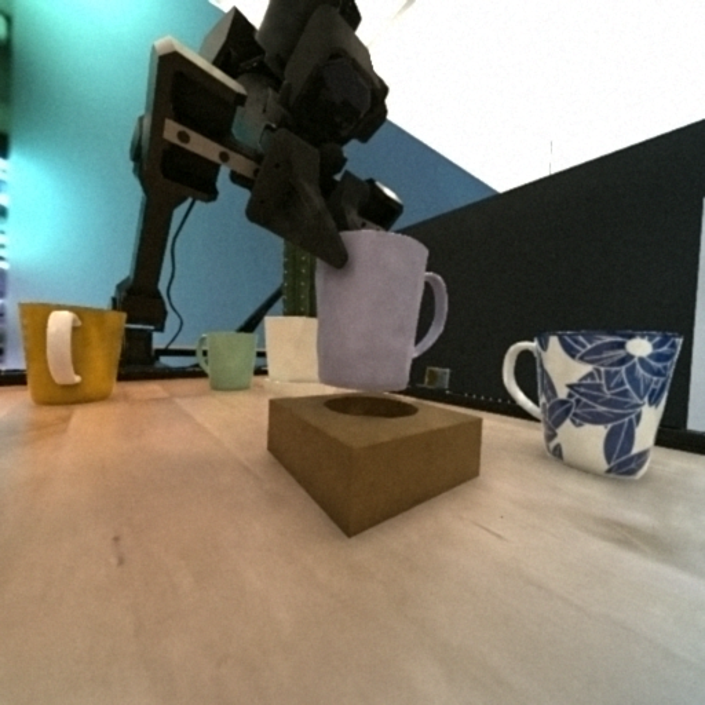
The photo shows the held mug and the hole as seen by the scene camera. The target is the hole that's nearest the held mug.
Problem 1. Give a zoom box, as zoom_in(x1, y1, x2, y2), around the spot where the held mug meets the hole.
zoom_in(220, 220, 500, 500)
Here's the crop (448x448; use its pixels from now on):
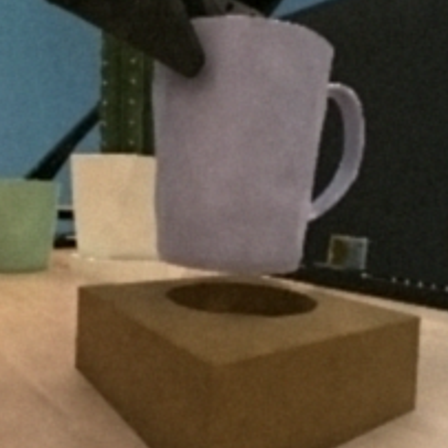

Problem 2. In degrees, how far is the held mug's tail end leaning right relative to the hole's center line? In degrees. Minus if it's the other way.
+1

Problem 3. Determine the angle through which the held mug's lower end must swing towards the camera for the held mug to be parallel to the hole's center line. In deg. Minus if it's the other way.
+1

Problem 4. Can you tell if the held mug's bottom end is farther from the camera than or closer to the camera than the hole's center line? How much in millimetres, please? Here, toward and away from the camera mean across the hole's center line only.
Hard to tell from this view: probably between 9 mm closer and 12 mm farther. A closer look or another angle would help.

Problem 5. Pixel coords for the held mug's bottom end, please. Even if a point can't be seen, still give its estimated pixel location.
(227, 260)

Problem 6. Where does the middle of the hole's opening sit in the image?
(241, 296)

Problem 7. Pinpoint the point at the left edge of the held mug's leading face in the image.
(158, 255)

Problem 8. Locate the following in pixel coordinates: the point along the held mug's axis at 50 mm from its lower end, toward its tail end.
(234, 159)

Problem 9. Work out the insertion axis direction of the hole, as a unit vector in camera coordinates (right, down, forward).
[-0.05, 1.00, 0.02]

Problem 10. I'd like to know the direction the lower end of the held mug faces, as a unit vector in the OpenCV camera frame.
[-0.07, 1.00, 0.03]

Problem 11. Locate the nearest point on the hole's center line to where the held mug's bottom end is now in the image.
(242, 262)

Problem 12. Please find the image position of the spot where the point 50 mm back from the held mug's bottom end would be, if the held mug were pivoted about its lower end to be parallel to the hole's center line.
(232, 159)

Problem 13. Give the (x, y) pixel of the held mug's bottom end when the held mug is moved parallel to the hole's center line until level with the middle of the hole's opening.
(225, 294)
